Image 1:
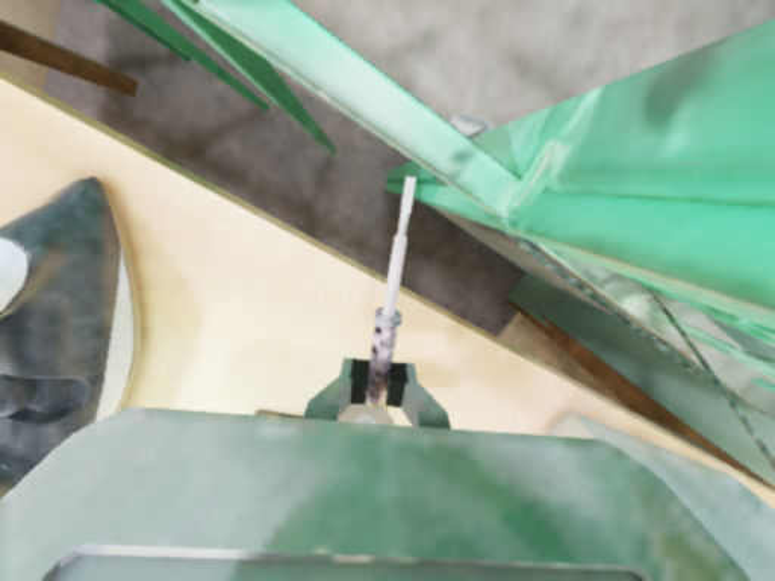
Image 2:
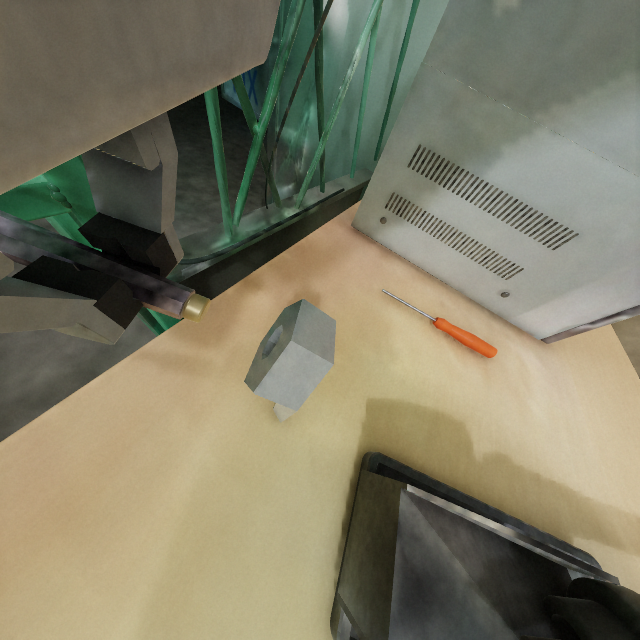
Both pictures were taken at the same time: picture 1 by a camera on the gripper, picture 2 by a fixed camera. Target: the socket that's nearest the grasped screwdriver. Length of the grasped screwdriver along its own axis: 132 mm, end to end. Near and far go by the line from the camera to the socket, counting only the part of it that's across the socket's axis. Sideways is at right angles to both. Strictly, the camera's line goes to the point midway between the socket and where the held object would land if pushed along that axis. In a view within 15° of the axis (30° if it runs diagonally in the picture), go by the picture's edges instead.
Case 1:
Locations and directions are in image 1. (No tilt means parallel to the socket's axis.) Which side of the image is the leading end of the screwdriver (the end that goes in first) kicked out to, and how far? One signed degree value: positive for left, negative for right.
-7.6°
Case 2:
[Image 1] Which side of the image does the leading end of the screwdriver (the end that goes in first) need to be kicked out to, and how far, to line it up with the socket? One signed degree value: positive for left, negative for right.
7.6°
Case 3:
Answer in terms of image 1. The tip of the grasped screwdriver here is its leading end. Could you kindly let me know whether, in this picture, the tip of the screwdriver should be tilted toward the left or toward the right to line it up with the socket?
The tip should be tilted toward the left.
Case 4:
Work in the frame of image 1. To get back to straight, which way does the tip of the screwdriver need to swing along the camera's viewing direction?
Away from the camera
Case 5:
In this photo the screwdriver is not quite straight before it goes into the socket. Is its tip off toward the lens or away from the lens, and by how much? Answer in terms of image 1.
Toward the lens, 2.9°
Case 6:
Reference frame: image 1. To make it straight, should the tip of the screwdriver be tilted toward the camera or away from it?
The tip should be tilted 2.9° away from the camera.
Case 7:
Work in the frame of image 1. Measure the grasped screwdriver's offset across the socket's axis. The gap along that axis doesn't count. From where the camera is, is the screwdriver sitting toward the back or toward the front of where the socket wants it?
back
